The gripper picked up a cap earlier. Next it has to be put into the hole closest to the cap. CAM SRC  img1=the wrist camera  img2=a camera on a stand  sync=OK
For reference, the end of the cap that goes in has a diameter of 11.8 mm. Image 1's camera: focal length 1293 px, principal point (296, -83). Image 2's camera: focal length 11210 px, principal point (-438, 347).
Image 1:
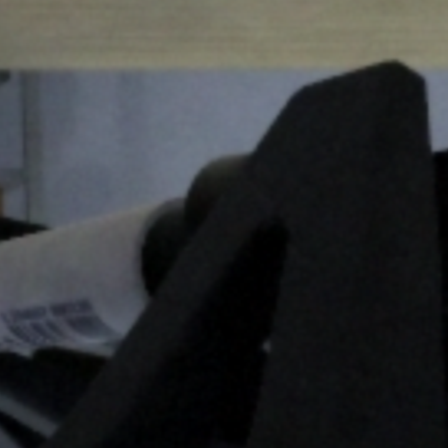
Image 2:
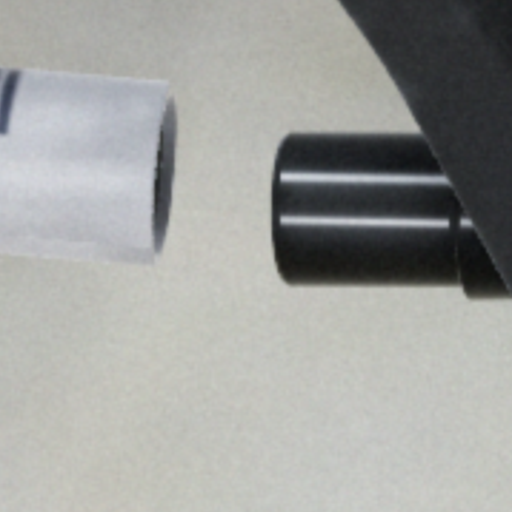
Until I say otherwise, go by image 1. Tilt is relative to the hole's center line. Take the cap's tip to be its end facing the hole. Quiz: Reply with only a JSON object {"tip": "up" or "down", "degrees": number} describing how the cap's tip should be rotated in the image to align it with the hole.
{"tip": "down", "degrees": 6}

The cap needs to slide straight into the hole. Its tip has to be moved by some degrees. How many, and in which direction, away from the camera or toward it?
3 degrees, toward the camera.

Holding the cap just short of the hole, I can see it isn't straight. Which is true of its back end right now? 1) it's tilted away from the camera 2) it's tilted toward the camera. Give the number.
2

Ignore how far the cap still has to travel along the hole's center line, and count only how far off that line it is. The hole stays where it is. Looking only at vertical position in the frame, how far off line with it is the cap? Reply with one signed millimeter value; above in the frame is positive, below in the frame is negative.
+4.2 mm

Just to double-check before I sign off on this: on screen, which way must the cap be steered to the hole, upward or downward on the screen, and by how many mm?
Downward, 4.2 mm
